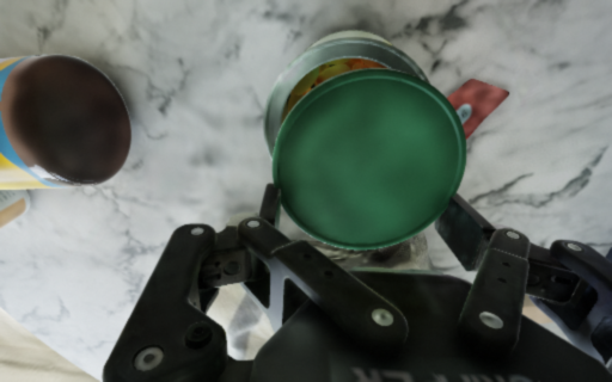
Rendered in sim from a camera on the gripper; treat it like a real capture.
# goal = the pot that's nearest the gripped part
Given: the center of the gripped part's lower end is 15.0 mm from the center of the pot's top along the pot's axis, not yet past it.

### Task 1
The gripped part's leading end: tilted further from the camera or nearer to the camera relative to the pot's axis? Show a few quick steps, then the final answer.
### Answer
Leading end at [366, 167]
10 mm back along its center line: [370, 176]
If it were straight, that would be at [367, 177]
The difference has a component of 1.0 px nearer to the camera
At about 1.96 px/mm, that's 1.0 / 1.96 = 0.5 mm
Its back end leans asin(0.5 / 10) = 3° that way, so its leading end points further from the camera
So: further
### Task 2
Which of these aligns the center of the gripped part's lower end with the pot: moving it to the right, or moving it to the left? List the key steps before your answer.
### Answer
Leading end at [366, 167], pot at [346, 132]
Gap along the axis ≈ 15.0 mm
Pushed straight on, it lands at [364, 154]
Its miss has a component of 17.4 px to the right
Scale that way ≈ 1.99 px/mm
Offset = 17.4 / 1.99 = 8.7 mm
So: left
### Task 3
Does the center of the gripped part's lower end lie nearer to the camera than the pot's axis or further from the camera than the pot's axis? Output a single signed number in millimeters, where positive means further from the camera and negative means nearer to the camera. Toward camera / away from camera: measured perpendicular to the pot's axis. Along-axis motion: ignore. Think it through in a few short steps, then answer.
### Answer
Leading end at [366, 167], pot at [346, 132]
Gap along the axis ≈ 15.0 mm
Pushed straight on, it lands at [364, 154]
Its miss has a component of 23.1 px further from the camera
Scale that way ≈ 1.83 px/mm
Offset = 23.1 / 1.83 = 12.6 mm
So: +12.6
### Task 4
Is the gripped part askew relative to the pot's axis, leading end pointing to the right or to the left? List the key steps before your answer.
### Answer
Leading end at [366, 167]
10 mm back along its center line: [370, 176]
If it were straight, that would be at [367, 177]
The difference has a component of 3.3 px to the right
At about 2.28 px/mm, that's 3.3 / 2.28 = 1.4 mm
Its back end leans asin(1.4 / 10) = 8° that way, so its leading end points to the left
So: left
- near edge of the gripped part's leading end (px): [361, 68]
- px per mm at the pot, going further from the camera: 1.9
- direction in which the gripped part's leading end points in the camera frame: [-0.02, -0.46, 0.89]
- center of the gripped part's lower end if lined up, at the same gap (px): [346, 144]
